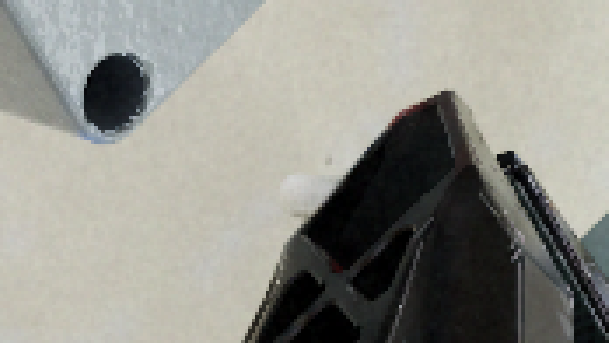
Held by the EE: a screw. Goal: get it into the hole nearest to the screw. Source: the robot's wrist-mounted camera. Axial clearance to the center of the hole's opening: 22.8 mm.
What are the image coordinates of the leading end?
(289, 194)
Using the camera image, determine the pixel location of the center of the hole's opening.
(116, 93)
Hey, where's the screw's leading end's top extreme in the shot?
(293, 172)
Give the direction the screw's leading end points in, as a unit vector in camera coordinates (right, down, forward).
[-0.79, -0.05, 0.62]
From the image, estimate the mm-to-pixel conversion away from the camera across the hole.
7.4
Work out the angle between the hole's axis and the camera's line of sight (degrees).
41.8 deg
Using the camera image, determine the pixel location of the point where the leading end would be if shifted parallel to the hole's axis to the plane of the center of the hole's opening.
(135, 137)
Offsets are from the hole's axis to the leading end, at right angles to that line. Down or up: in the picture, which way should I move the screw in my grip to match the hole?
up
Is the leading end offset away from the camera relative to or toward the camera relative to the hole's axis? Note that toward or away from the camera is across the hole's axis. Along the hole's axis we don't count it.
Away
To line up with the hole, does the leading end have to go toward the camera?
Yes
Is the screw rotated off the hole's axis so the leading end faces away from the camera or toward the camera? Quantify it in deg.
Can't tell exactly from this view: probably between 4.0 deg toward and 23.0 deg away. I'd look again from closer, or from another side.
